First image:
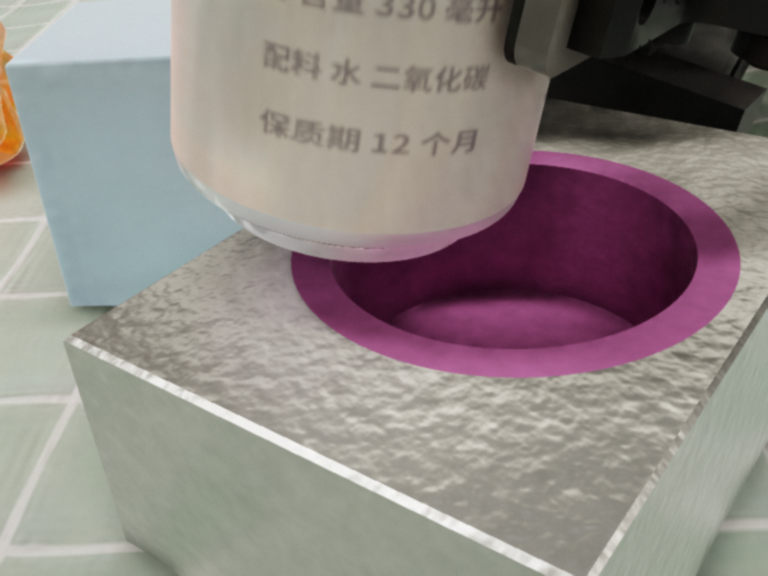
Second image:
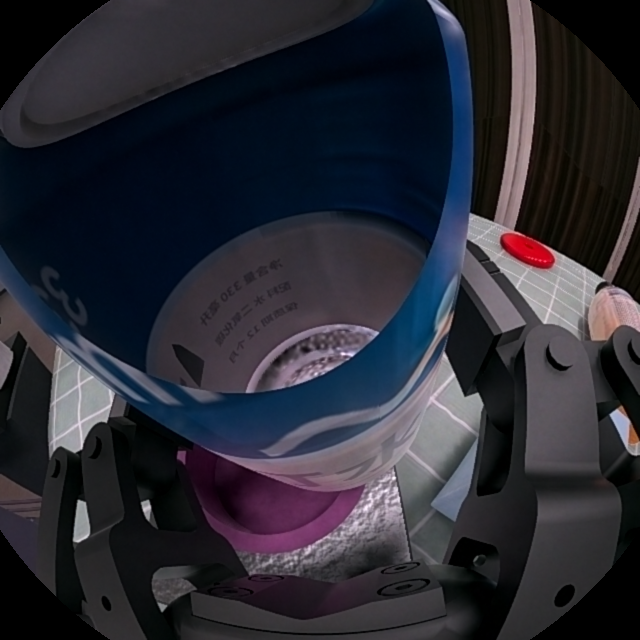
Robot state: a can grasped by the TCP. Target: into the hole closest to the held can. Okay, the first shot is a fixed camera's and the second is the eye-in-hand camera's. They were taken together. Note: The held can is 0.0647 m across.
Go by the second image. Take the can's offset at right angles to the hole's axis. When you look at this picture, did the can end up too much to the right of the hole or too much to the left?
right
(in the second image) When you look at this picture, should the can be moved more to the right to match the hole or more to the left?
left
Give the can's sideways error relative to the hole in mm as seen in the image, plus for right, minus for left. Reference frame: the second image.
+31 mm
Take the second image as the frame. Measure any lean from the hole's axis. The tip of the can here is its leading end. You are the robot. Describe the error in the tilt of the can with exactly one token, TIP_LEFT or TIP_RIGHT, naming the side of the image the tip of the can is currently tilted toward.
TIP_RIGHT
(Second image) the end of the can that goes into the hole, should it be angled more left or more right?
left
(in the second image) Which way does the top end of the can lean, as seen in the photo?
Left
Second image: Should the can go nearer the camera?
Yes
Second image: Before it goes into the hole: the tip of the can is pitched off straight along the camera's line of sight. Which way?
Away from the lens
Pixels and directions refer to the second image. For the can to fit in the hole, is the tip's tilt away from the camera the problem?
Yes
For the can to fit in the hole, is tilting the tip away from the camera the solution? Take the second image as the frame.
No
